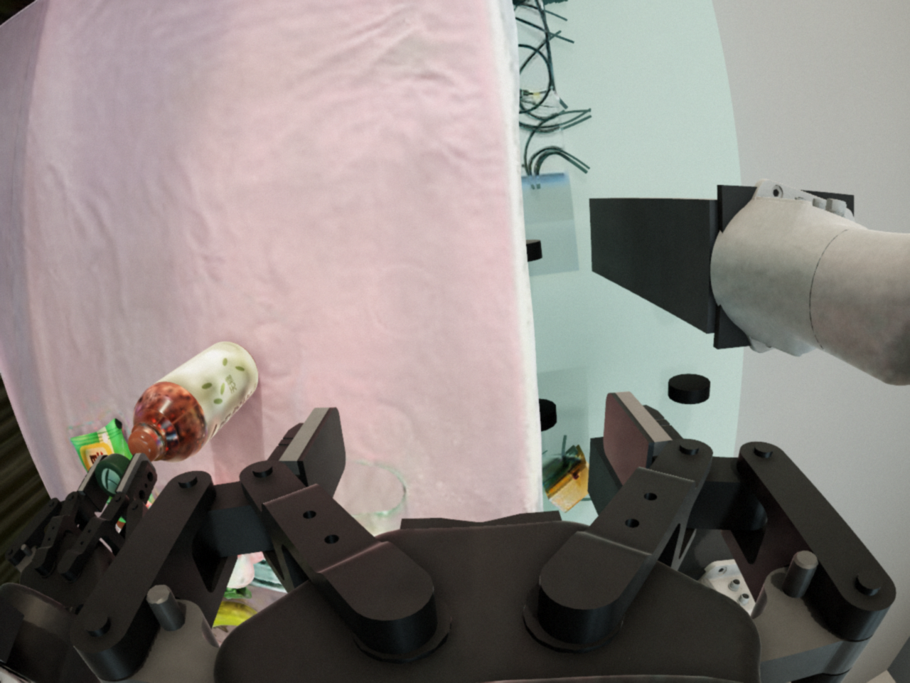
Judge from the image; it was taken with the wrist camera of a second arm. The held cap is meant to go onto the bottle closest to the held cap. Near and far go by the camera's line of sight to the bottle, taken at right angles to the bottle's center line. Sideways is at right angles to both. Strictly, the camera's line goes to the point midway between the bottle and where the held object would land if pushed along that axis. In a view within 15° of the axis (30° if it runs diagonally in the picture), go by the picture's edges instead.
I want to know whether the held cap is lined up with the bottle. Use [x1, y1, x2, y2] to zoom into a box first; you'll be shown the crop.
[80, 410, 180, 510]
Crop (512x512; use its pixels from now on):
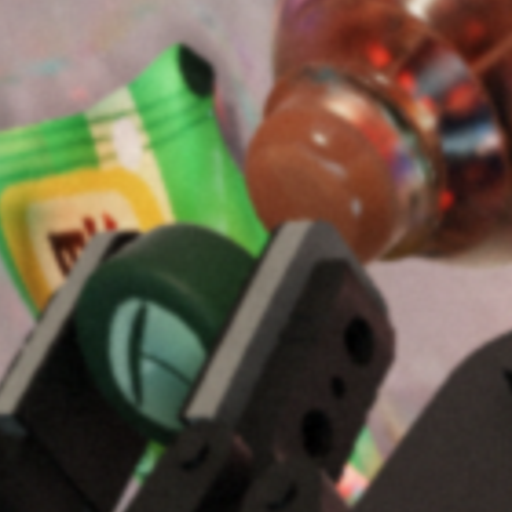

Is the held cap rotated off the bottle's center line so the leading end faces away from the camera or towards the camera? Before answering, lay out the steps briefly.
If it were straight, the held cap would be seen about 51° from end-on
It's seen about 47° from end-on
Its back end leans 51 - 47 = 4° towards the camera, so its leading end points away from the camera
Final answer: away

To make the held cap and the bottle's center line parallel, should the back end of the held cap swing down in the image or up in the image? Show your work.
Leading end at (222, 316)
10 mm back along its center line: (182, 348)
If it were straight, that would be at (183, 353)
The difference has a component of 3.9 px up in the image
At about 7.53 px/mm, that's 3.9 / 7.53 = 0.5 mm
Its back end leans asin(0.5 / 10) = 3° that way, so its leading end points down in the image
Final answer: down

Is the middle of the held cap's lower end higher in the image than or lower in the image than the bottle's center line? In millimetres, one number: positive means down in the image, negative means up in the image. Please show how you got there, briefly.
Leading end at (222, 316), bottle at (298, 209)
Gap along the axis ≈ 23.9 mm
Pushed straight on, it lands at (310, 233)
Its miss has a component of 26.9 px down in the image
Scale that way ≈ 6.97 px/mm
Offset = 26.9 / 6.97 = 3.9 mm
Final answer: 3.9
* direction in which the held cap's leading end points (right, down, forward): [-0.03, -0.21, 0.98]
